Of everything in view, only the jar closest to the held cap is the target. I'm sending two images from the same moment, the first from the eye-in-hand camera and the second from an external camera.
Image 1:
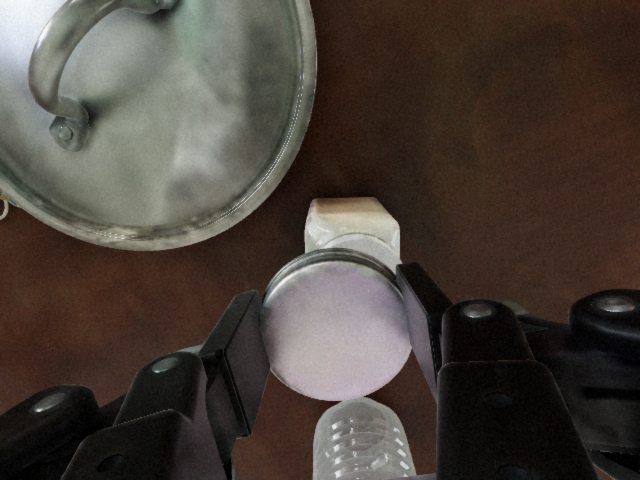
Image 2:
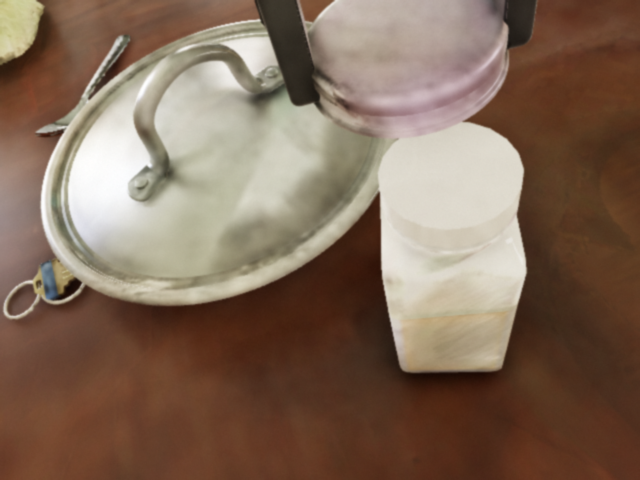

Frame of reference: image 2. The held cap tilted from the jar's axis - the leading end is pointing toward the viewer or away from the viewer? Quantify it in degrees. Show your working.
If it were straight, the held cap would be seen about 52° from end-on
It's seen about 51° from end-on
Its rear end leans 52 - 51 = 1° toward the viewer, so its leading end points away from the viewer
Answer: away, 1°

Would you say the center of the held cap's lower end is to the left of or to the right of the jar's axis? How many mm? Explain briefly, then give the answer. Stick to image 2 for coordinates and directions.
Leading end at (404, 68), jar at (448, 171)
Gap along the axis ≈ 32.8 mm
Pushed straight on, it lands at (411, 164)
Its miss has a component of 36.6 px to the left
Scale that way ≈ 3.69 px/mm
Offset = 36.6 / 3.69 = 9.9 mm
Answer: left, 9.9 mm

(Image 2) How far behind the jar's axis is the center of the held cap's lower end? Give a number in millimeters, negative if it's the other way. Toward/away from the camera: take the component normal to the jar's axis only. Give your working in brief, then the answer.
Image 2: leading end at (404, 68), jar at (448, 171)
Image 1: leading end at (334, 318), jar at (357, 288)
Let g be the gap along the axis, d the offset away from image 2's camera, and s the offset to the right in image 2
s ≈ -9.9 mm
In image 2 it looks 23.4 mm out along the axis: 0.65 g + 0.76 d + 0.04 s = 23.4
In image 1 it looks 7.1 mm out along the axis: 0.37 g - 0.9 d + 0.24 s = 7.1
Solving: g = 33.0 mm, d = 3.1 mm
Answer: +3.1

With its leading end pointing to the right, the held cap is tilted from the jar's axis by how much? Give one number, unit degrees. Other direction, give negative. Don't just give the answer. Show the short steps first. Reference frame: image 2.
Leading end at (404, 68)
10 mm back along its center line: (401, 31)
If it were straight, that would be at (402, 30)
The difference has a component of 0.9 px to the left
At about 4.77 px/mm, that's 0.9 / 4.77 = 0.2 mm
Its rear end leans asin(0.2 / 10) = 1° that way, so its leading end points to the right
Answer: +1

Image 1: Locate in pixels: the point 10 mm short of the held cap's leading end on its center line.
(335, 334)

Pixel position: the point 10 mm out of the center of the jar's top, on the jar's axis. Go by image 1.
(360, 298)

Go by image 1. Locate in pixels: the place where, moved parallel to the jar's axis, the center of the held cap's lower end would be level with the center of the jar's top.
(332, 280)
